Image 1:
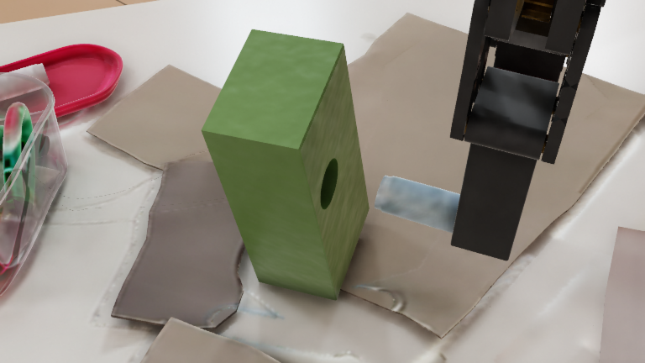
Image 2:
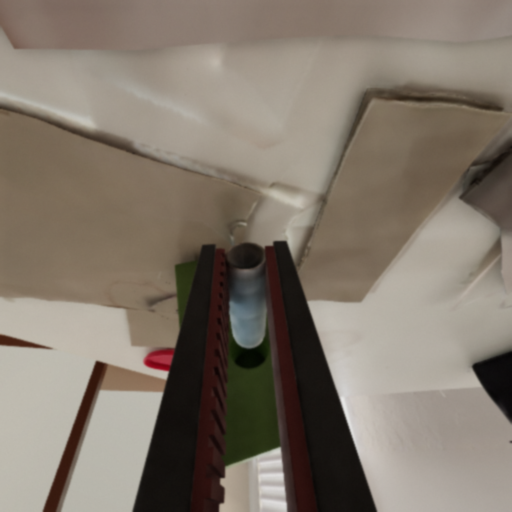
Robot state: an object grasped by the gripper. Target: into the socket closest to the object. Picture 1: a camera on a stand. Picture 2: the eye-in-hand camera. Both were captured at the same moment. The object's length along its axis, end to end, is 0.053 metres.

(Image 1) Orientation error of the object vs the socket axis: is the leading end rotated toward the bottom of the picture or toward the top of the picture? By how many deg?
4.4° up

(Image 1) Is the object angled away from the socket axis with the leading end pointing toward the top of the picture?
Yes

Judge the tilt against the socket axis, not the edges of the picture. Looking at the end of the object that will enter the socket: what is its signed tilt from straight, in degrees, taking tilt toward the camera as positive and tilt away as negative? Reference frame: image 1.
4.3°

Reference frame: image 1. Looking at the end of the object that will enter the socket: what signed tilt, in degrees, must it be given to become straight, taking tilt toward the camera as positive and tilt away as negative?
-4.3°
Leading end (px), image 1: [378, 191]
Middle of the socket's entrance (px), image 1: [329, 183]
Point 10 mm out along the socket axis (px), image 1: [352, 188]
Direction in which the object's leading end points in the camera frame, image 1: [-0.94, -0.27, 0.21]
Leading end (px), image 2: [249, 335]
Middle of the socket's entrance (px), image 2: [249, 348]
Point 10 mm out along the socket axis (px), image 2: [249, 341]
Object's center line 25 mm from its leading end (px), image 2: [248, 304]
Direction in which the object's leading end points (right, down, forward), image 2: [0.00, 0.73, 0.68]
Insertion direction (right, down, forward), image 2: [0.00, 0.66, 0.75]
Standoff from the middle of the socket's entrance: 22 mm
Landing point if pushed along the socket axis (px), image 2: [250, 351]
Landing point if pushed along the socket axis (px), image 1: [328, 181]

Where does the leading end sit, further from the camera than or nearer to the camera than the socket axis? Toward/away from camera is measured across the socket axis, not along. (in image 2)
Nearer

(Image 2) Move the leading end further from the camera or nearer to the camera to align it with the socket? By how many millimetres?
2 mm further
